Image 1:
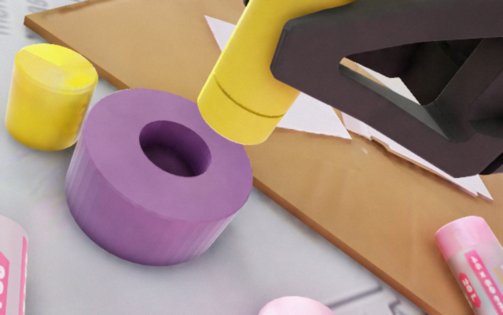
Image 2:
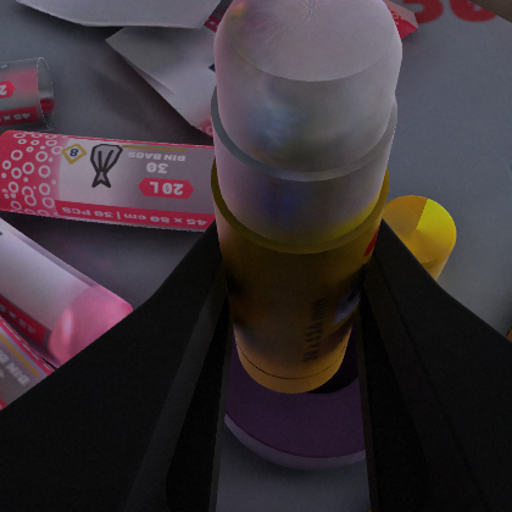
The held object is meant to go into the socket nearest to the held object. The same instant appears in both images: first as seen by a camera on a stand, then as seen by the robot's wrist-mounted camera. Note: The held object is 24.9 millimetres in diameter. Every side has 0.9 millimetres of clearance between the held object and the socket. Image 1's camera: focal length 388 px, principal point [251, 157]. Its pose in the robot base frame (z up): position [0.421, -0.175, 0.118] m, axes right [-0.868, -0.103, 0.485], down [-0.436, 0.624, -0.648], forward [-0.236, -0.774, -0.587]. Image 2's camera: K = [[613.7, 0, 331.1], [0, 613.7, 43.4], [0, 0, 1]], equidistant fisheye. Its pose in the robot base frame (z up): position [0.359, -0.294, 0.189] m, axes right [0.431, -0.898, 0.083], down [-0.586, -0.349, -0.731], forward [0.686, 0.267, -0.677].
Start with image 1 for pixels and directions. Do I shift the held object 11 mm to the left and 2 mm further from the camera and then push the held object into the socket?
Yes. It's already straight, so go ahead.
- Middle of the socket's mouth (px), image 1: [176, 147]
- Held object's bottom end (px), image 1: [233, 116]
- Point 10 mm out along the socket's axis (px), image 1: [187, 127]
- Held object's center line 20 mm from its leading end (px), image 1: [265, 66]
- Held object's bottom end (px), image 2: [291, 343]
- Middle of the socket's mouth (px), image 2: [319, 347]
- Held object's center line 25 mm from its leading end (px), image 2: [293, 300]
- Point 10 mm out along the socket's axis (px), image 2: [321, 335]
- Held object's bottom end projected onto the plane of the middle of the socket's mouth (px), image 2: [288, 372]
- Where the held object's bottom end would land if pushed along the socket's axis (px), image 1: [201, 167]
